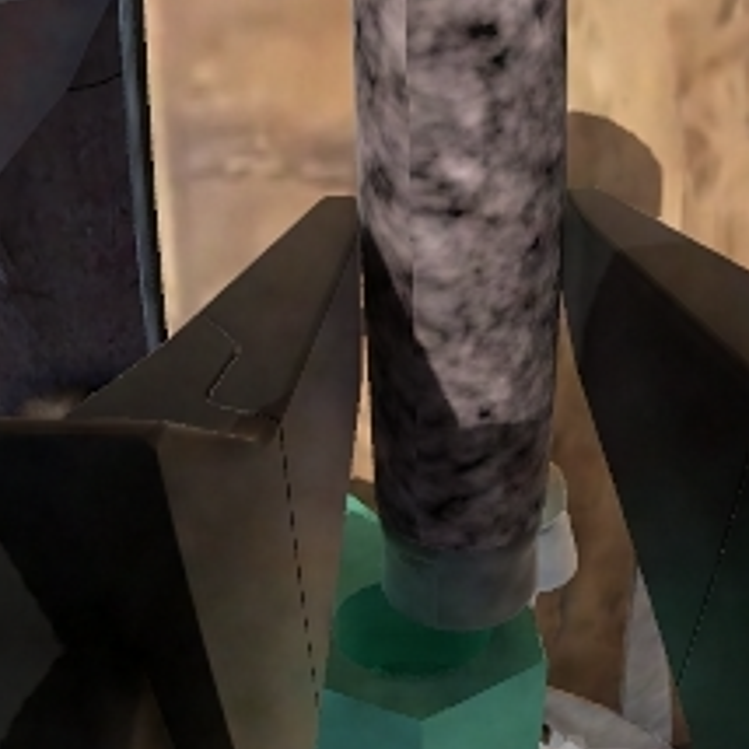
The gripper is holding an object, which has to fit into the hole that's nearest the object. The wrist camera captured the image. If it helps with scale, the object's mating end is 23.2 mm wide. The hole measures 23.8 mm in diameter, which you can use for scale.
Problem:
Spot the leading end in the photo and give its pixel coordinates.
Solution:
[459, 580]
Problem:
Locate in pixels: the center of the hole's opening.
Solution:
[411, 624]
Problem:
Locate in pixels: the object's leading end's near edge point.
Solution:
[460, 637]
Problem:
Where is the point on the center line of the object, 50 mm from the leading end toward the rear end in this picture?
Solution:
[460, 265]
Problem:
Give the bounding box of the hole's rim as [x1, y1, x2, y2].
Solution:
[332, 577, 492, 677]
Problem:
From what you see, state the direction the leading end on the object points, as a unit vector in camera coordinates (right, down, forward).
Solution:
[0.04, 0.95, 0.30]
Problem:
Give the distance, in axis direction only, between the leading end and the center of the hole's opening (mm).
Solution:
8.3 mm
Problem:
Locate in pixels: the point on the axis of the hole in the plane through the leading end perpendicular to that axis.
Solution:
[411, 580]
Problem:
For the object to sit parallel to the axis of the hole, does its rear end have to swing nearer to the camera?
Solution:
No
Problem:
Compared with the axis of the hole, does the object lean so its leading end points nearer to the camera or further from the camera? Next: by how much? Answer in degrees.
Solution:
Further, 6 degrees
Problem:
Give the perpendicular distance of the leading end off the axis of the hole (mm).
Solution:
6.8 mm
